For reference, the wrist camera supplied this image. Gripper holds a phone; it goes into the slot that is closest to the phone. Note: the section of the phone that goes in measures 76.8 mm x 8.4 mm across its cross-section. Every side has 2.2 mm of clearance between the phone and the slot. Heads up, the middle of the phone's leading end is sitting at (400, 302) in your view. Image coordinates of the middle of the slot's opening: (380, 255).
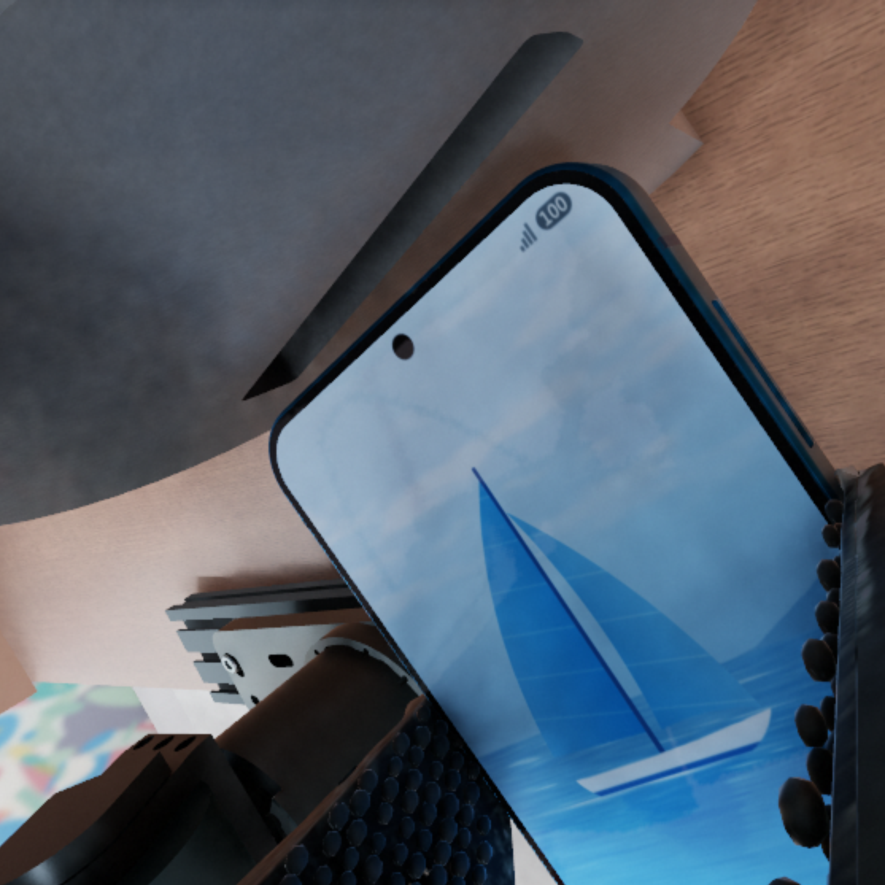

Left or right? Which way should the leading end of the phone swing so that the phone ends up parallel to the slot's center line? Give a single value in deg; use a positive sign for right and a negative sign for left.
-1

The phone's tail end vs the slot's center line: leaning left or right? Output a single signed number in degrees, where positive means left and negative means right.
1

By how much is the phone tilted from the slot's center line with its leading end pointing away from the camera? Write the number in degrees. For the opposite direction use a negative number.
0

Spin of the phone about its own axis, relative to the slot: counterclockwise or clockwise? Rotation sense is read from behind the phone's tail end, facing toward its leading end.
clockwise

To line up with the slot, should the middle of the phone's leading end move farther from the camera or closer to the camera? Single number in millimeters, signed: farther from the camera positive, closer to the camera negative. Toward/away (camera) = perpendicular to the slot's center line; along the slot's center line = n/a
1

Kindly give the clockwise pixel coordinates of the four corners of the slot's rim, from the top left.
(534, 28), (591, 35), (295, 380), (239, 402)

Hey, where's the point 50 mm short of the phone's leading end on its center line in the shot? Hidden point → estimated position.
(591, 589)

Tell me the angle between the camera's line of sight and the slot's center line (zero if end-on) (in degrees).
72°

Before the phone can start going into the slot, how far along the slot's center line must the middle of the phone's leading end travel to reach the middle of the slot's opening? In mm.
8 mm

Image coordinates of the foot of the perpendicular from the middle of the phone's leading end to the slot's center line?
(410, 297)
